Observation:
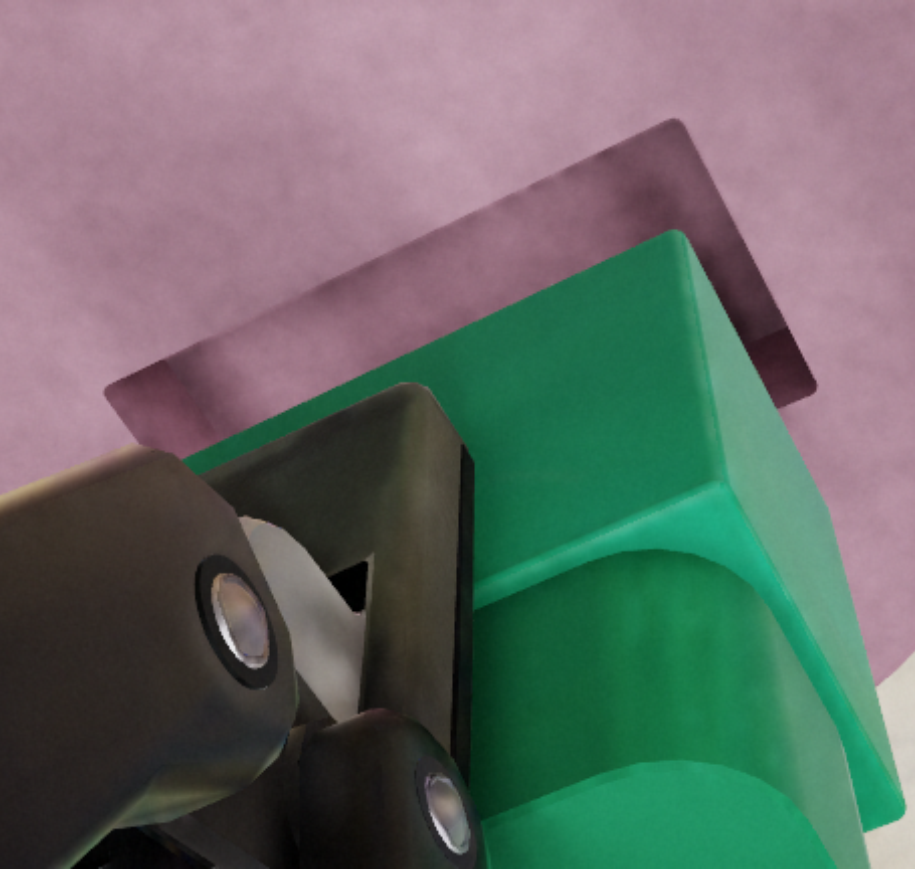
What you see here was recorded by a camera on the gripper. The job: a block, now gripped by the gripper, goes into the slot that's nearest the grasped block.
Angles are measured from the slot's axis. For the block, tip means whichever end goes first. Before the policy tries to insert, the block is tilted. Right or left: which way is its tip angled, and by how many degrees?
Left, 3 degrees
